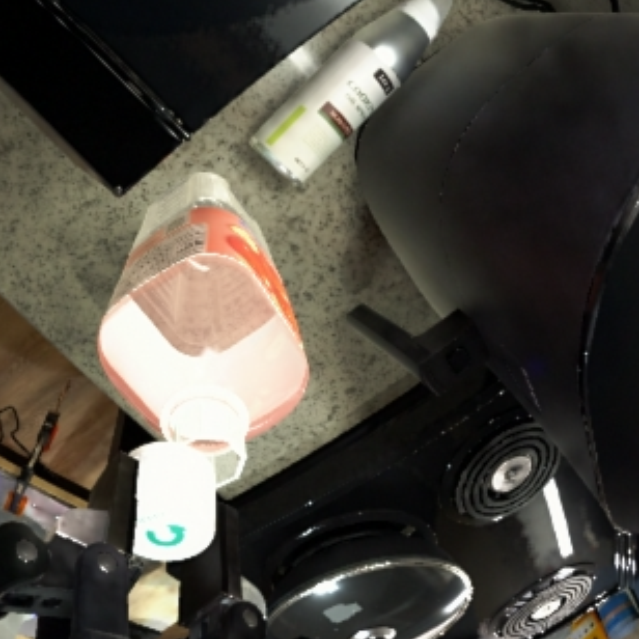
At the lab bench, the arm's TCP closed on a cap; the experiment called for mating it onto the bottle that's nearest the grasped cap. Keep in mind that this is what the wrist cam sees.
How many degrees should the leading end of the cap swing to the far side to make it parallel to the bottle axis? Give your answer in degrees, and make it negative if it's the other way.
-1

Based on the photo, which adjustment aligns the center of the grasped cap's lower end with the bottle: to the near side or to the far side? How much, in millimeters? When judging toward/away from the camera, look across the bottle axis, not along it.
2.1 mm to the near side

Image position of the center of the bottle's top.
[208, 462]

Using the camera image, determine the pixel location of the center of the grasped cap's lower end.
[167, 478]

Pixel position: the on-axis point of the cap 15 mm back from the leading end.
[164, 511]

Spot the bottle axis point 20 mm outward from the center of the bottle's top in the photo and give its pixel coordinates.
[208, 507]

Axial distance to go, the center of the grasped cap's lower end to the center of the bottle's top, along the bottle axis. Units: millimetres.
5.7 mm

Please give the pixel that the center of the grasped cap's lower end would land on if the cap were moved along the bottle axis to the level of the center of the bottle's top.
[168, 466]

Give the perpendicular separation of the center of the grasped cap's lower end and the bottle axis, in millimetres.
13.2
